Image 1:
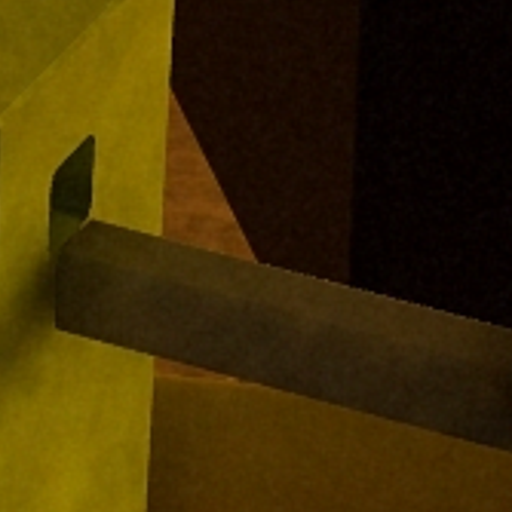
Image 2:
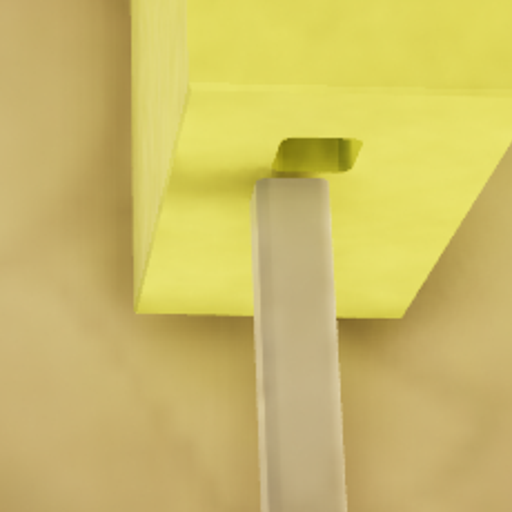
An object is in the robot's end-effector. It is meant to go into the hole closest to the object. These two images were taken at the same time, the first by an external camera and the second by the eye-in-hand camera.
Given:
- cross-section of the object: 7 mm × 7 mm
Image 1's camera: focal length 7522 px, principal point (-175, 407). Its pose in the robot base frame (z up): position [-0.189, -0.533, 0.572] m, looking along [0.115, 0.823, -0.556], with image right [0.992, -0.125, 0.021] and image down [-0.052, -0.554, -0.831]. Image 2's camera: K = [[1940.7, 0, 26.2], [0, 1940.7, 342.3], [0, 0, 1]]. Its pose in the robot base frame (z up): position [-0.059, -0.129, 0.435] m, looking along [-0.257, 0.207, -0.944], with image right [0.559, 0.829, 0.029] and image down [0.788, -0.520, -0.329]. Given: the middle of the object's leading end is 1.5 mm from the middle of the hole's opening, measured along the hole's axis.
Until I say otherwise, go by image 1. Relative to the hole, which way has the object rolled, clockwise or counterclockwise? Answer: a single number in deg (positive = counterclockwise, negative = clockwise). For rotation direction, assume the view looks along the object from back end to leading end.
1.6

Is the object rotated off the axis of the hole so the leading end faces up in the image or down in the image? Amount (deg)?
down, 1.3°

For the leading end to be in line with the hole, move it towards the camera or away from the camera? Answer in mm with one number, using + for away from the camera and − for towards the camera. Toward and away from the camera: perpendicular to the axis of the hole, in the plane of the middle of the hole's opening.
-2

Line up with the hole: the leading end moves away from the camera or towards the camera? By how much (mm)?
towards, 2 mm

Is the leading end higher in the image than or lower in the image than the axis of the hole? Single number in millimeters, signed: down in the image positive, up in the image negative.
6

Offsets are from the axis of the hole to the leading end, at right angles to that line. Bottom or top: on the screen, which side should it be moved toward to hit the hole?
top

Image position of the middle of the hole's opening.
(71, 194)

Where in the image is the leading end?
(75, 274)

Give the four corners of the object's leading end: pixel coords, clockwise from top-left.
(95, 213), (95, 290), (55, 336), (55, 258)

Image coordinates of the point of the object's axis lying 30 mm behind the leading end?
(440, 372)

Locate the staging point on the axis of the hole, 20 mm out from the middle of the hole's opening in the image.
(313, 264)

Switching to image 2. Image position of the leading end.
(288, 193)

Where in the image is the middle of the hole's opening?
(316, 155)

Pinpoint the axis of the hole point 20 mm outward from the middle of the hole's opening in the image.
(325, 357)

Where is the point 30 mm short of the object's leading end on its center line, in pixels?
(302, 494)

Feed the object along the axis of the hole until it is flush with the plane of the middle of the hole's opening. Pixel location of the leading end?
(288, 179)

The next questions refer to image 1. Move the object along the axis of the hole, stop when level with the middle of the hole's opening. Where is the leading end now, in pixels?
(58, 269)
